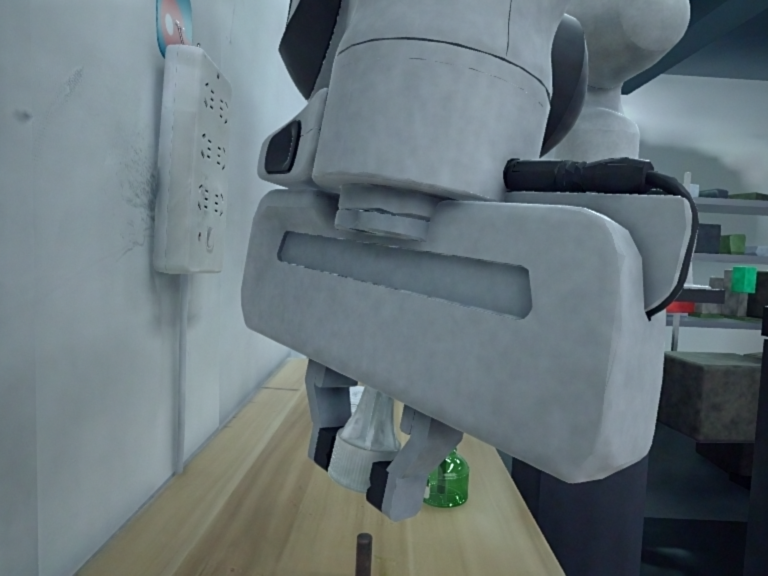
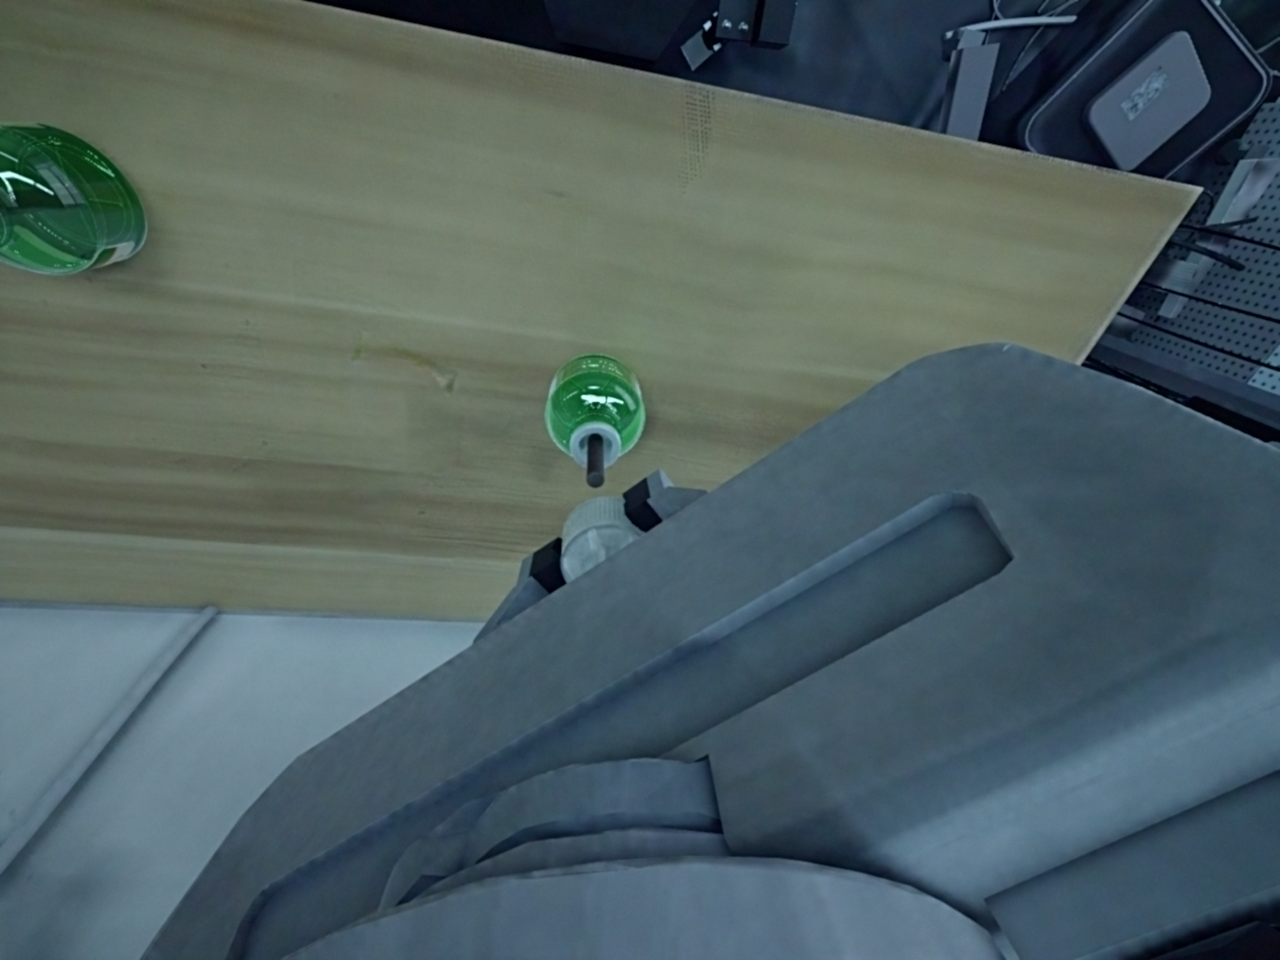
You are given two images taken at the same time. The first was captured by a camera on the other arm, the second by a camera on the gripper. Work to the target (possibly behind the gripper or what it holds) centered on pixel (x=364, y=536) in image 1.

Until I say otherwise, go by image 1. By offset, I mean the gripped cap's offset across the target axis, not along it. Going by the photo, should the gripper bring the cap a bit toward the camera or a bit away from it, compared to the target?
A bit away from the camera, 4 mm.
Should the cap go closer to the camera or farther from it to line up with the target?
Farther
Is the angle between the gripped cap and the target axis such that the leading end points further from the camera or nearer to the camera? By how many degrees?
1° nearer
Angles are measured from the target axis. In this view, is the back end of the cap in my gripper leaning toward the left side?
No
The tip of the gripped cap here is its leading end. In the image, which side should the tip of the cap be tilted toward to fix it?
Right
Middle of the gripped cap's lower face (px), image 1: (361, 477)
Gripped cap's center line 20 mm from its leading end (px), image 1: (370, 431)
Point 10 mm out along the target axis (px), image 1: (365, 513)
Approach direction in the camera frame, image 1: [-0.05, 1.00, 0.05]
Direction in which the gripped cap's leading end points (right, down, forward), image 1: [-0.20, 0.98, 0.03]
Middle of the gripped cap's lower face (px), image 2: (606, 534)
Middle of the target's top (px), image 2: (595, 481)
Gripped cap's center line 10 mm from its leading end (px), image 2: (607, 551)
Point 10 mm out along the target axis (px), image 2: (595, 496)
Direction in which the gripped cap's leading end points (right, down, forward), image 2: [-0.08, -0.42, 0.91]
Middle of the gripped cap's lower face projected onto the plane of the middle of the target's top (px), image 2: (605, 487)
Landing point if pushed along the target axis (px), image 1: (358, 541)
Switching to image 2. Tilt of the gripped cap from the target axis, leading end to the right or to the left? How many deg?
0°
